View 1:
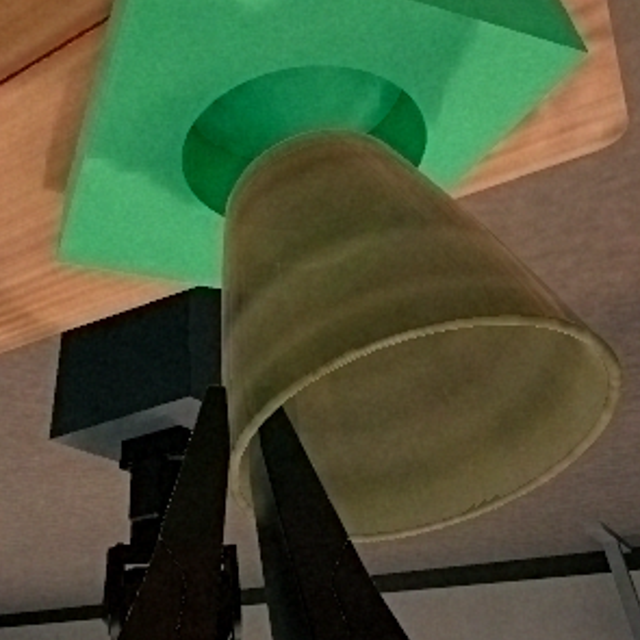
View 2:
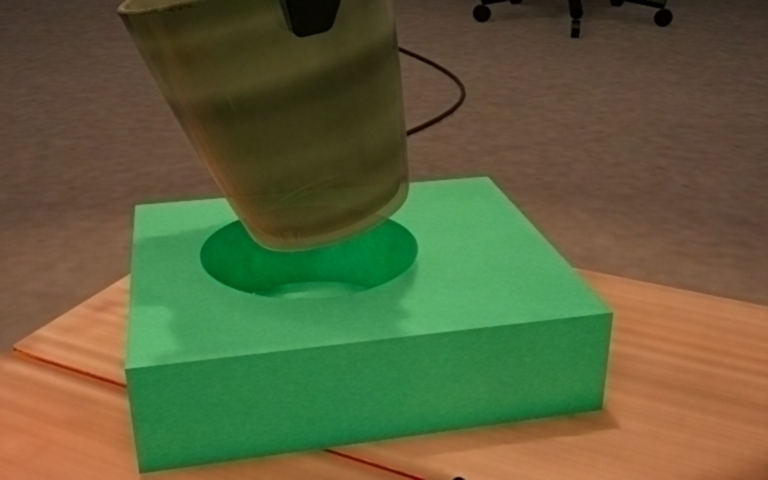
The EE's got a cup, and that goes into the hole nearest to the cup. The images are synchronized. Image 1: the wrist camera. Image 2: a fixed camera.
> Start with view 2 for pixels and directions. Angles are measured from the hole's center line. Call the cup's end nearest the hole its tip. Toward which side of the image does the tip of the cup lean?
Right
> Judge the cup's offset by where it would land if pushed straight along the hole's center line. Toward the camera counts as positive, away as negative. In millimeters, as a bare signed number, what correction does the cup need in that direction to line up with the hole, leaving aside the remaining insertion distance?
8.2
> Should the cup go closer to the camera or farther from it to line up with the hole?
Closer
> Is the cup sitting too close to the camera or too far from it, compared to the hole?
Too far
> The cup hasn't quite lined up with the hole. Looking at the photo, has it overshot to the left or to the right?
It has overshot to the right.
